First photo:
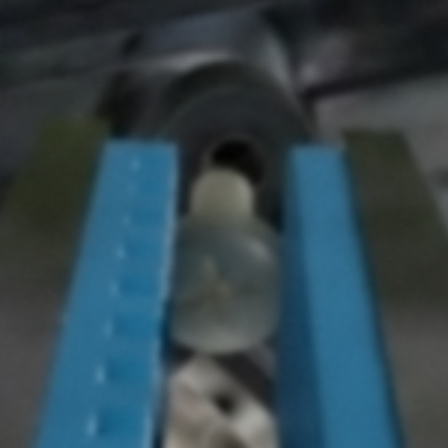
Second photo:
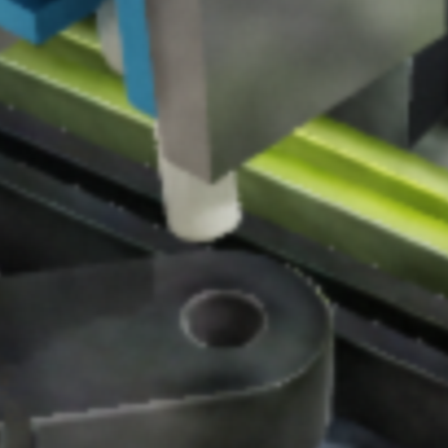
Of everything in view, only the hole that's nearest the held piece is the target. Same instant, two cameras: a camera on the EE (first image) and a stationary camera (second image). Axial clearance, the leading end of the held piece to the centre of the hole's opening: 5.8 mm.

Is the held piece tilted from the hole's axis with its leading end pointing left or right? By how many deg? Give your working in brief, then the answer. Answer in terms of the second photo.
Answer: Leading end at x=203, y=223
10 mm back along its center line: x=185, y=72
If it were straight, that would be at x=206, y=78
The difference has a component of 21.8 px left
At about 19.29 px/mm, that's 21.8 / 19.29 = 1.1 mm
Its tail end leans asin(1.1 / 10) = 6° that way, so its leading end points right
=> Right, 6°
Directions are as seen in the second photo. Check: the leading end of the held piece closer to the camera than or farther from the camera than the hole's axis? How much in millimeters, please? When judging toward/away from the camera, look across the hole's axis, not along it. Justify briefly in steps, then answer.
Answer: The second photo: leading end at x=203, y=223, hole at x=223, y=318
The first photo: leading end at x=221, y=195, hole at x=236, y=166
Let g be the gap along the axis, d the offset away from the second photo's camera, and s the offset to the right in the second photo
s ≈ -1.2 mm
In the second photo it looks 5.0 mm out along the axis: 0.74 g + 0.67 d = 5.0
In the first photo it looks 1.4 mm out along the axis: 0.34 g - 0.86 d - 0.37 s = 1.4
Solving: g = 5.7 mm, d = 1.1 mm
=> Farther, 1.1 mm
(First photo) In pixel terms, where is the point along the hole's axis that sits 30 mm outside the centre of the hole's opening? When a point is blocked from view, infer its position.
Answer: x=304, y=353
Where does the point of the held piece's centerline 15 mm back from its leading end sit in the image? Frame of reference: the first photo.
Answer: x=218, y=293
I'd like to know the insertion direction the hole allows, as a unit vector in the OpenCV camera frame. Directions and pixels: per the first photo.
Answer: [-0.10, -0.38, 0.92]
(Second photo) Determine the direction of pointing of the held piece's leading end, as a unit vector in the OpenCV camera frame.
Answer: [0.13, 0.80, 0.59]
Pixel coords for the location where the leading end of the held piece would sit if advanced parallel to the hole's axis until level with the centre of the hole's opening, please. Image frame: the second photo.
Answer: x=202, y=303
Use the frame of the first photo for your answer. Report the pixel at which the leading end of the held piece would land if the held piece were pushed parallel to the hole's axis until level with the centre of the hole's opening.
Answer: x=212, y=167
